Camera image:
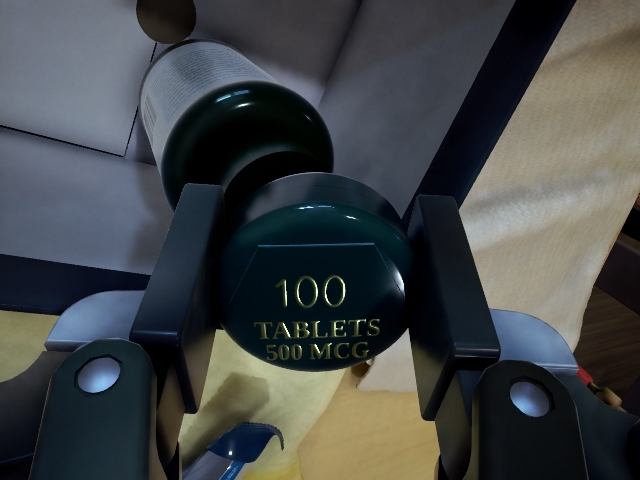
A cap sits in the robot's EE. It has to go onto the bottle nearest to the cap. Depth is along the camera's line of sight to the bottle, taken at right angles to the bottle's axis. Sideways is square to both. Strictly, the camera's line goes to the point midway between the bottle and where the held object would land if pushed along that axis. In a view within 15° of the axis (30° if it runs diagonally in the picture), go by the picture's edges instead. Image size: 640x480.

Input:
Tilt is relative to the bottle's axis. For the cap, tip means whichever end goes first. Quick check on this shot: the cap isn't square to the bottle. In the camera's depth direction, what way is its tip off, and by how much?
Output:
Away from the camera, 10°

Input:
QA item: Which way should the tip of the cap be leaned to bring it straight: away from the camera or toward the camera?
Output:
The tip should be leaned 10° toward the camera.

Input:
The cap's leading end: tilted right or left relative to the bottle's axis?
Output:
Right

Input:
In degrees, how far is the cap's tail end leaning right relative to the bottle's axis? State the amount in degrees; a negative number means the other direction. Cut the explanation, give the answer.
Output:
-18

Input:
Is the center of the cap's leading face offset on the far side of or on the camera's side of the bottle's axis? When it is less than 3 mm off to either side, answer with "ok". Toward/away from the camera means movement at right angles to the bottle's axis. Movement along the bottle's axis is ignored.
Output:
ok

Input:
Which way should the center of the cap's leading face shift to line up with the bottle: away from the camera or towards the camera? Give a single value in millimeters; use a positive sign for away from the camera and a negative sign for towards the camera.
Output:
-1

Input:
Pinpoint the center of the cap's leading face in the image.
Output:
(315, 255)

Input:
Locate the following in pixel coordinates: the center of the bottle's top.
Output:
(281, 210)

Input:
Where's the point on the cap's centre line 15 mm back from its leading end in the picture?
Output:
(317, 301)

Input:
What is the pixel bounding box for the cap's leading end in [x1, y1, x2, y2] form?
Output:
[222, 170, 407, 324]

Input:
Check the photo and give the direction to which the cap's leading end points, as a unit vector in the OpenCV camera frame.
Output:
[-0.03, -0.53, 0.85]

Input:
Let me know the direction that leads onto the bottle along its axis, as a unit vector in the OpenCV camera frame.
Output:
[-0.39, -0.49, 0.78]

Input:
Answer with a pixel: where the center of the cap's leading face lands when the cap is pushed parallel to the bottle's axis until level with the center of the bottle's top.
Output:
(283, 211)
